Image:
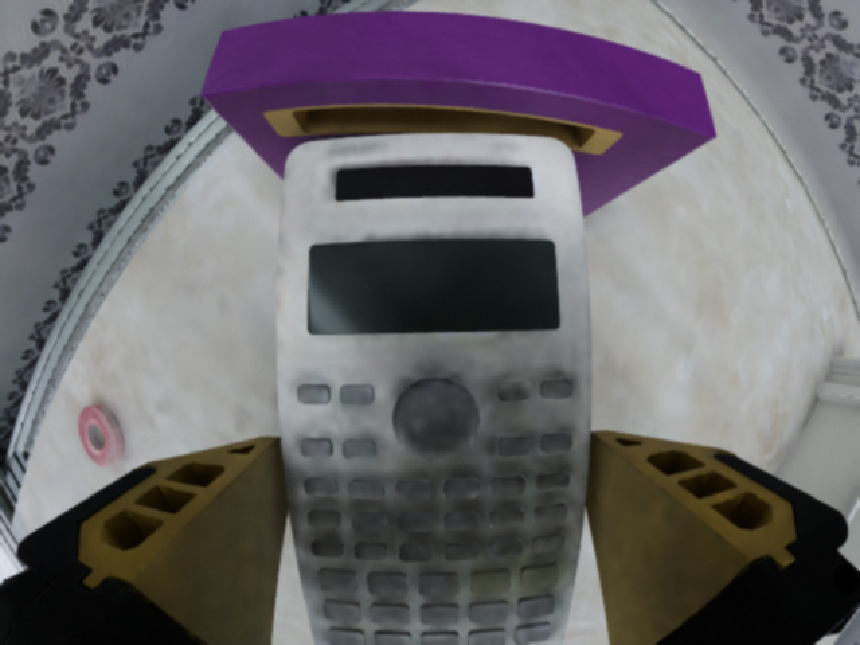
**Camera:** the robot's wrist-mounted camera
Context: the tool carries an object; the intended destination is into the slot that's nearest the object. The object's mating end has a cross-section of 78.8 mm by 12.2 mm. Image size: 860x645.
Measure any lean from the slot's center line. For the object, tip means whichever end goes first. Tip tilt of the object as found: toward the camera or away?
As found, the tip is tilted 5° away from the camera.
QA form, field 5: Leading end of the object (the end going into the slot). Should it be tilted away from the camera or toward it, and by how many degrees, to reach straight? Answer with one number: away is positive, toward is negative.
-5°
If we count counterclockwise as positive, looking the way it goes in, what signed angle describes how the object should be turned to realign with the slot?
-2°
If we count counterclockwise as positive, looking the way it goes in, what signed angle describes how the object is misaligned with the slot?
2°
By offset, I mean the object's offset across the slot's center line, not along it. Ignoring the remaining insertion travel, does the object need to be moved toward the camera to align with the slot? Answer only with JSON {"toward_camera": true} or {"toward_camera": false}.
{"toward_camera": true}
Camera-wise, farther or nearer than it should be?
Farther
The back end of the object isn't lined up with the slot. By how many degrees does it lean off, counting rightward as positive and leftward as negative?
+3°
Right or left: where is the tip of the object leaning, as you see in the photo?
left
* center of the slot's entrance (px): [445, 121]
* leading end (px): [429, 142]
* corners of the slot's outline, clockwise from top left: [290, 110], [598, 129], [579, 149], [304, 133]
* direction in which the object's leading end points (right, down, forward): [-0.02, -1.00, 0.08]
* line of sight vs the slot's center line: 60 deg
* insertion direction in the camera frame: [0.04, -1.00, -0.01]
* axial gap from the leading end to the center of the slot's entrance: 3 mm
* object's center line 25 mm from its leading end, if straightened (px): [425, 227]
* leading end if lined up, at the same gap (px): [445, 131]
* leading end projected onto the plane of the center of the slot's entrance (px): [430, 133]
